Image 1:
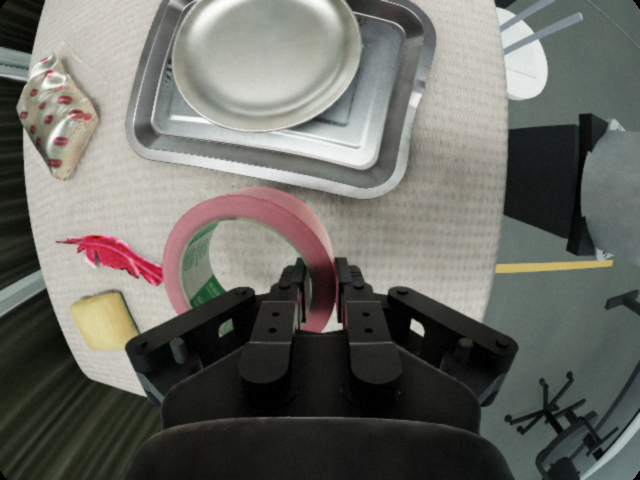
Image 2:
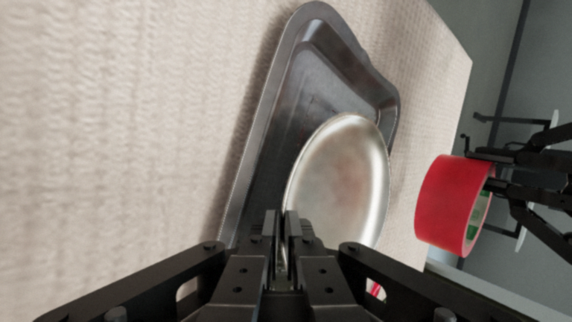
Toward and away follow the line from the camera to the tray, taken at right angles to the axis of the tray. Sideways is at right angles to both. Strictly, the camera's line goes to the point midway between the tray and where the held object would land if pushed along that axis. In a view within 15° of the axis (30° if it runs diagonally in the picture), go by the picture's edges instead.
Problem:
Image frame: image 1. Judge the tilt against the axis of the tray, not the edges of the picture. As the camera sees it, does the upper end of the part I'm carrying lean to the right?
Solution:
Yes
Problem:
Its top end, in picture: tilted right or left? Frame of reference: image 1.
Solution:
right
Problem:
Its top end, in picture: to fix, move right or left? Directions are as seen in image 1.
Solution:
left
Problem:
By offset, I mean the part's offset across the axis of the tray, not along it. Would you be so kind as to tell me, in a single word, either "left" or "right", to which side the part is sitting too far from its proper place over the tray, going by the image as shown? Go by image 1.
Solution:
right
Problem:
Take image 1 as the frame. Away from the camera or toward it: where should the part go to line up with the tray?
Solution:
Toward it
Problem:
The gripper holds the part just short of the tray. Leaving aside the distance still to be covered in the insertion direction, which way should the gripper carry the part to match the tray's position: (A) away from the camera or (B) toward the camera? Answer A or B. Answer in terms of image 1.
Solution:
B
